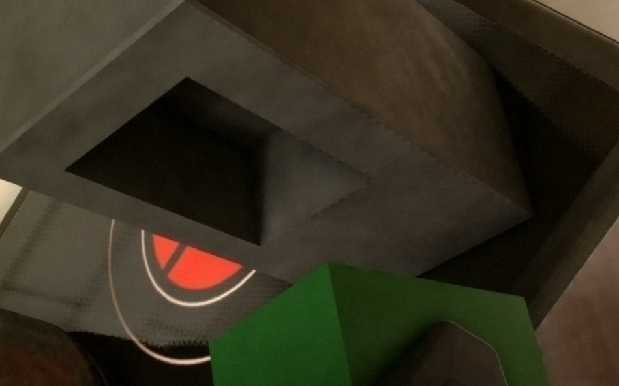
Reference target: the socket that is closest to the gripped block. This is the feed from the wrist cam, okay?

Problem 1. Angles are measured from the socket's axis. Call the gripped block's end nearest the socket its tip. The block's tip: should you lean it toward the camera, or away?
away

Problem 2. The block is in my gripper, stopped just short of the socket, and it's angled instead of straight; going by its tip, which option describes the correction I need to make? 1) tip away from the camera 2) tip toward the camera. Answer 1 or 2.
1

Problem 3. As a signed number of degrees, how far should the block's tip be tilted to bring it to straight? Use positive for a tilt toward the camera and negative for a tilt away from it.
-3°

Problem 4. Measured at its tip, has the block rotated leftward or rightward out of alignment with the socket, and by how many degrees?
Leftward, 2°

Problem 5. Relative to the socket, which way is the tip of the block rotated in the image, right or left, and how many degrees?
Left, 2 degrees

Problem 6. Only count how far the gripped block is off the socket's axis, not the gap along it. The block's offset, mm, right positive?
18.4 mm

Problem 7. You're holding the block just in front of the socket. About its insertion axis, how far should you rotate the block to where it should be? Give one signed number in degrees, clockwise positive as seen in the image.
+9°

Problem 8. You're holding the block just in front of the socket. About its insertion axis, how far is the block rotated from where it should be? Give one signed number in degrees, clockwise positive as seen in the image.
-9°

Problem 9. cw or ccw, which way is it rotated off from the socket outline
ccw

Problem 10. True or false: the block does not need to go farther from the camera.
False

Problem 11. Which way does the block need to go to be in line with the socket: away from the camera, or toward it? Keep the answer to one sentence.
It needs to go away from the camera.

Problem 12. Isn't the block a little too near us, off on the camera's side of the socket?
Yes
